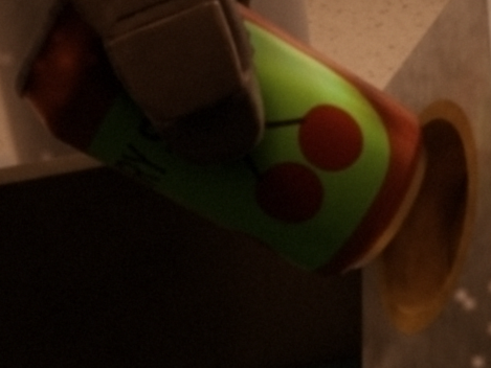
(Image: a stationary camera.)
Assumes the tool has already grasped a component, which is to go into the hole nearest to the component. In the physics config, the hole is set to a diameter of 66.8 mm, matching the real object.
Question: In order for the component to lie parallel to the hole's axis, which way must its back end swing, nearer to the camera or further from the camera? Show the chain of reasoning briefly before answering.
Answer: If it were straight, the component would be seen about 69° from end-on
It's seen about 73° from end-on
Its back end leans 73 - 69 = 4° further from the camera, so its leading end points nearer to the camera
Answer: Nearer

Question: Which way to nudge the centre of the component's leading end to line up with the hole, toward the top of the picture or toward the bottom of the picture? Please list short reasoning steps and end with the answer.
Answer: Leading end at [387, 206], hole at [421, 215]
Gap along the axis ≈ 8.5 mm
Pushed straight in, it lands at [409, 210]
Its miss has a component of 3.5 px toward the top of the picture
Scale that way ≈ 2.9 px/mm
Offset = 3.5 / 2.9 = 1.2 mm
Answer: Down

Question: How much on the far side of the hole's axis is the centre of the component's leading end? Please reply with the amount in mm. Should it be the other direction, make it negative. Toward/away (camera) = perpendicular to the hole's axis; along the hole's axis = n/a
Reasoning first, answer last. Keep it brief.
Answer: Leading end at [387, 206], hole at [421, 215]
Gap along the axis ≈ 8.5 mm
Pushed straight in, it lands at [409, 210]
Its miss has a component of 12.6 px further from the camera
Scale that way ≈ 1.13 px/mm
Offset = 12.6 / 1.13 = 11.2 mm
Answer: 11.2

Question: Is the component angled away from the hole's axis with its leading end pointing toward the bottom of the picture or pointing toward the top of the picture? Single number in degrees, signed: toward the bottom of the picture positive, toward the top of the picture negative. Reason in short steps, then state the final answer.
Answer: Leading end at [387, 206]
50 mm back along its center line: [261, 134]
If it were straight, that would be at [246, 181]
The difference has a component of 49.5 px toward the top of the picture
At about 3.04 px/mm, that's 49.5 / 3.04 = 16.3 mm
Its back end leans asin(16.3 / 50) = 19° that way, so its leading end points toward the bottom of the picture
Answer: 19
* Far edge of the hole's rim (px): [386, 209]
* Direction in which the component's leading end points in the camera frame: [0.83, 0.47, 0.29]
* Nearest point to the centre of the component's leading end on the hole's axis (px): [398, 211]
